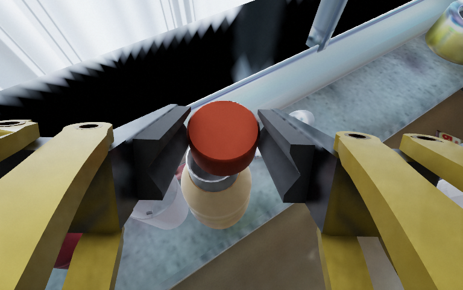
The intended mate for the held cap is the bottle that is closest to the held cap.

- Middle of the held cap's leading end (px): [223, 145]
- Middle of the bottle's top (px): [212, 157]
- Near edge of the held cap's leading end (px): [226, 176]
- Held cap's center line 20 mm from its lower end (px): [223, 128]
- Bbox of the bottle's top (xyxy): [185, 134, 240, 183]
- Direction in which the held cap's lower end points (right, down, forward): [-0.03, 0.46, 0.88]
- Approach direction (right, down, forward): [-0.01, 0.47, 0.88]
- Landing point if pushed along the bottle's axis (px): [223, 154]
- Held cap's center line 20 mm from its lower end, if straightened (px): [222, 127]

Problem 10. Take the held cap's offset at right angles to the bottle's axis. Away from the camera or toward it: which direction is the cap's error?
Away from the camera.

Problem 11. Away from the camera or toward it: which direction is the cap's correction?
Toward the camera.

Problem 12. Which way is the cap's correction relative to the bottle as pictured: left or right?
Left

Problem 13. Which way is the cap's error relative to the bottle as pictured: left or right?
Right
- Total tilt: 1°
